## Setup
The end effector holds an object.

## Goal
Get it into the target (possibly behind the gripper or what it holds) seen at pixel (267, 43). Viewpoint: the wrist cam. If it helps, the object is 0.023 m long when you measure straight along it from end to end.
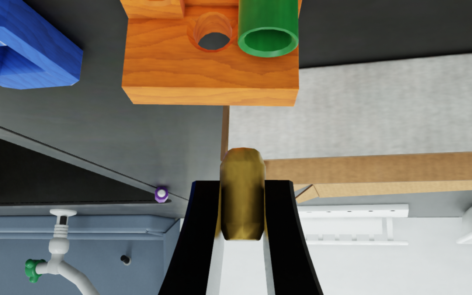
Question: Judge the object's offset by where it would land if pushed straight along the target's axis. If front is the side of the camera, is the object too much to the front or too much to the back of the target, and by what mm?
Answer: Too much to the front, 6.6 mm.
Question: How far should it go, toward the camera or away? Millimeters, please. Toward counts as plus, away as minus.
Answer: -6.6 mm
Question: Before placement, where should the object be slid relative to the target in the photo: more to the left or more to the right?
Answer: It should be slid more to the right.
